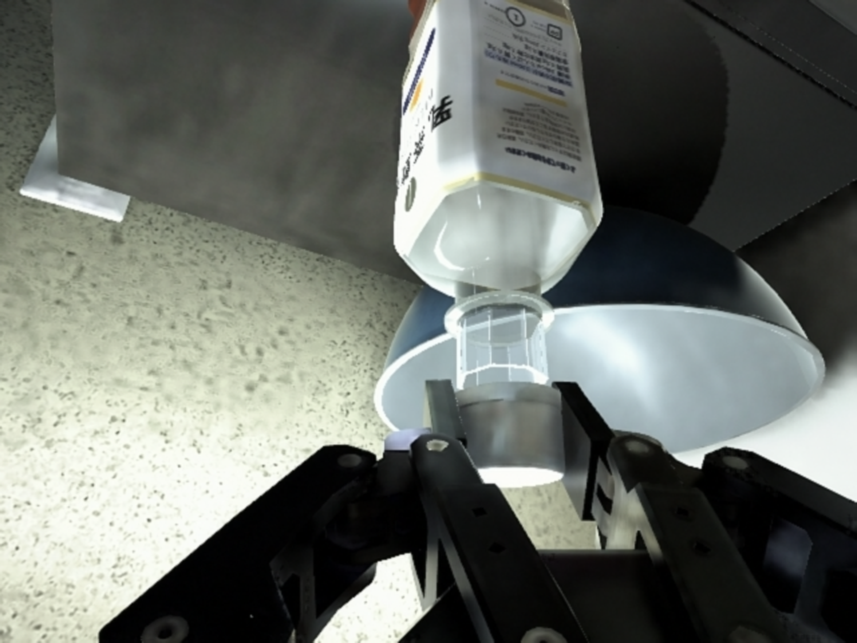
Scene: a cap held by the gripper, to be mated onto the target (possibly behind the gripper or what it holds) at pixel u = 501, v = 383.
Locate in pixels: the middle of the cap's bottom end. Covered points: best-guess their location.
(503, 399)
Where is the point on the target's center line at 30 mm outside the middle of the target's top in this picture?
(505, 489)
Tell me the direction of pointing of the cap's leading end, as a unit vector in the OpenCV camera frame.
[0.00, -0.90, 0.43]
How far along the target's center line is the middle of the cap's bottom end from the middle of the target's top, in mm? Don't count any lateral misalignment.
6 mm
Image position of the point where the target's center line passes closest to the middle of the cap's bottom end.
(502, 402)
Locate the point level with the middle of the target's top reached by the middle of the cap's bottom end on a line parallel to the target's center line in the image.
(502, 380)
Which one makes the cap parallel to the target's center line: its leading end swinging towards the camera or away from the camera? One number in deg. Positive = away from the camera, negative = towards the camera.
4
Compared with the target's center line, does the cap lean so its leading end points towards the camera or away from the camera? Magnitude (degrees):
Towards, 4°
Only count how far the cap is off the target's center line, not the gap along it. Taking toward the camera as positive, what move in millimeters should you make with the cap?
-2 mm
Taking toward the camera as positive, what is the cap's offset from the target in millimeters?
2 mm
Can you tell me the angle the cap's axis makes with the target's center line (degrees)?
4°
